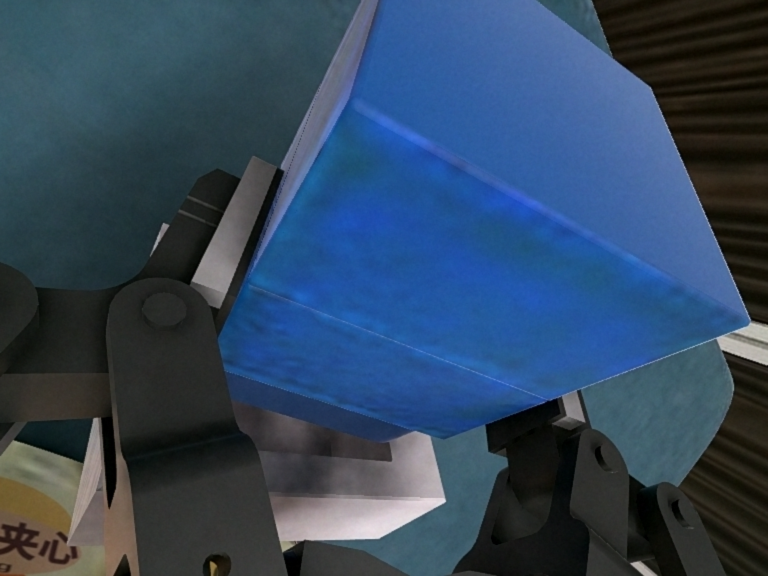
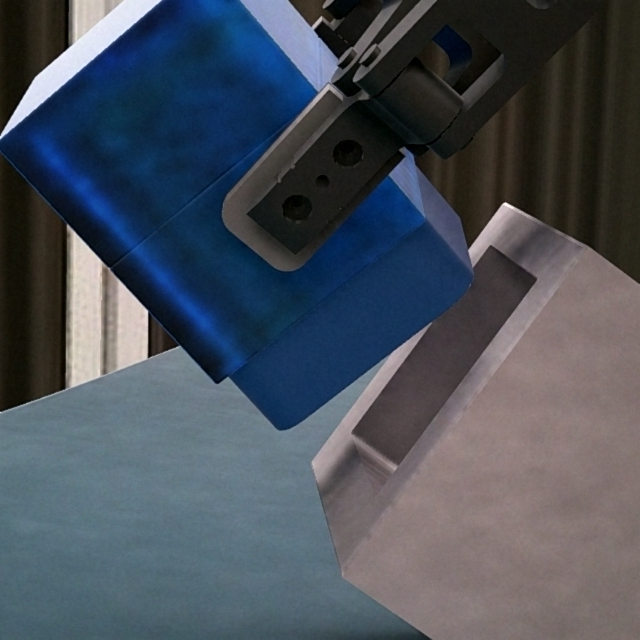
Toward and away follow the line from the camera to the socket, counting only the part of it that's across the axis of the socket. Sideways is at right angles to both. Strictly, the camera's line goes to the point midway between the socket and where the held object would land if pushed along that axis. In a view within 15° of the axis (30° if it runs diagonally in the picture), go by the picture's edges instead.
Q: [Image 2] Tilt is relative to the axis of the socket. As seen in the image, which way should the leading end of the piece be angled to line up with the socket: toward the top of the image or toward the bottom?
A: top

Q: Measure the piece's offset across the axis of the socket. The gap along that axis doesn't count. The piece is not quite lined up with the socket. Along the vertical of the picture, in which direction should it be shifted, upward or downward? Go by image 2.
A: Upward

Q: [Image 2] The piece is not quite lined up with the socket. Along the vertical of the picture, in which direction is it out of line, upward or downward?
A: Downward

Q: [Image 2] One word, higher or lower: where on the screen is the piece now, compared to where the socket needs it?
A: lower

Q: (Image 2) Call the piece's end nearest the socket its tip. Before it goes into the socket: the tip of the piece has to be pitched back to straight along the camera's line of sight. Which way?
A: Toward the lens

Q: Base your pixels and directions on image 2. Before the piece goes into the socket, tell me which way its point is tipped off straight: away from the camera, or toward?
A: Away

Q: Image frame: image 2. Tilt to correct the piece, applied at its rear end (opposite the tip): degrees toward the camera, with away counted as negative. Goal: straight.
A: -7°
